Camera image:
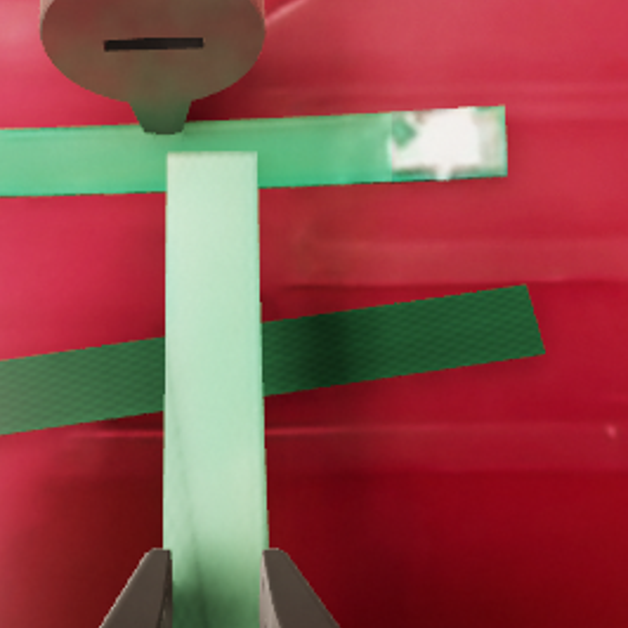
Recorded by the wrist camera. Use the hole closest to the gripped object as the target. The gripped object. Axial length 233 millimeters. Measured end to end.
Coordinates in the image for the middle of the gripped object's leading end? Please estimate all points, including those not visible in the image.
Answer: [212, 153]
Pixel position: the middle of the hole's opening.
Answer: [153, 43]
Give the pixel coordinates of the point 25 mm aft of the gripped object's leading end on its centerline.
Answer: [213, 281]
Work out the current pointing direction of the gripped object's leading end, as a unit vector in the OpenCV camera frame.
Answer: [0.00, -0.93, 0.36]
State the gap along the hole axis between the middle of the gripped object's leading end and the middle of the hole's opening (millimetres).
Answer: 21.8
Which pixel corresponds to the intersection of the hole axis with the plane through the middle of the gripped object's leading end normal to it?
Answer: [155, 150]
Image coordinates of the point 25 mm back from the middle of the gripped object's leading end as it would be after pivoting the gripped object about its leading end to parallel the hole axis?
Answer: [217, 286]
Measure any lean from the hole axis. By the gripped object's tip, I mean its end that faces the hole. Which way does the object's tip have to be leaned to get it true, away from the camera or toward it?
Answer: Toward
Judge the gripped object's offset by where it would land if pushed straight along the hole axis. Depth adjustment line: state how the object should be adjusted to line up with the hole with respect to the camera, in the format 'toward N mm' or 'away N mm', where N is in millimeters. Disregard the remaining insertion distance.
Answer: toward 1.6 mm
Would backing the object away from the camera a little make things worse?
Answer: Yes
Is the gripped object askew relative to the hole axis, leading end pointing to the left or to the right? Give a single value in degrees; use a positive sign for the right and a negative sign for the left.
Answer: 1.4
